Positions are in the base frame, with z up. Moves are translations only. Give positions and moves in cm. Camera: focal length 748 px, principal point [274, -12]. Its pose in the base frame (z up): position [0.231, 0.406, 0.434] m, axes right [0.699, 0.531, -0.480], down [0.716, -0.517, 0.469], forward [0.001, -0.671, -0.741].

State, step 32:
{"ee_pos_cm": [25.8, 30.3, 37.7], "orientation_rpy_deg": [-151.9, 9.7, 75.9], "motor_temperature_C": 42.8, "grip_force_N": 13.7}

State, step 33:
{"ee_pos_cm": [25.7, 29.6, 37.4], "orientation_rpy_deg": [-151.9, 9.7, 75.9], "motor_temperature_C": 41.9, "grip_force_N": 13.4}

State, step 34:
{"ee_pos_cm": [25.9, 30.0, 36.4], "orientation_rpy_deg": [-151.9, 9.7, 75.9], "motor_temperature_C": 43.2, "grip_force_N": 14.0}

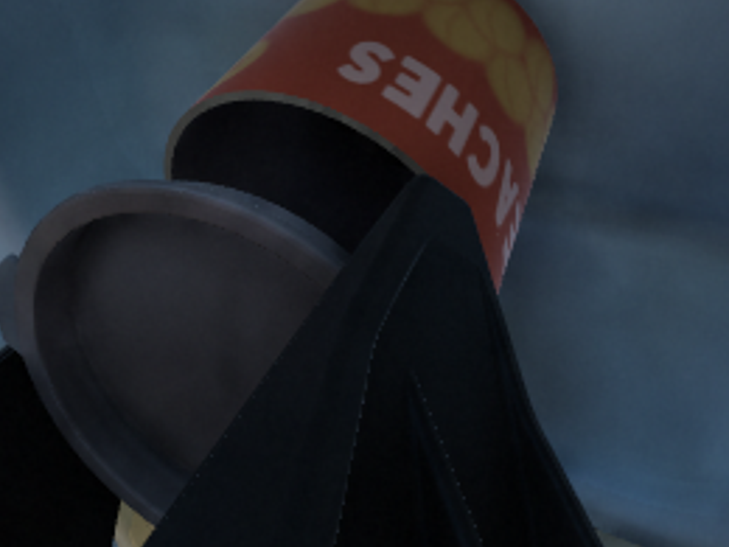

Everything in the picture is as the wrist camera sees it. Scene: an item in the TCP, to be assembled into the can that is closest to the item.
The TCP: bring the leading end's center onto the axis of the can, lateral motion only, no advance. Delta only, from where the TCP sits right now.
[0.2, -0.3, 0.0]
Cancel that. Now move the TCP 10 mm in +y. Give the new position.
[25.9, 31.0, 36.4]
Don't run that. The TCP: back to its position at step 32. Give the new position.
[25.8, 30.3, 37.7]
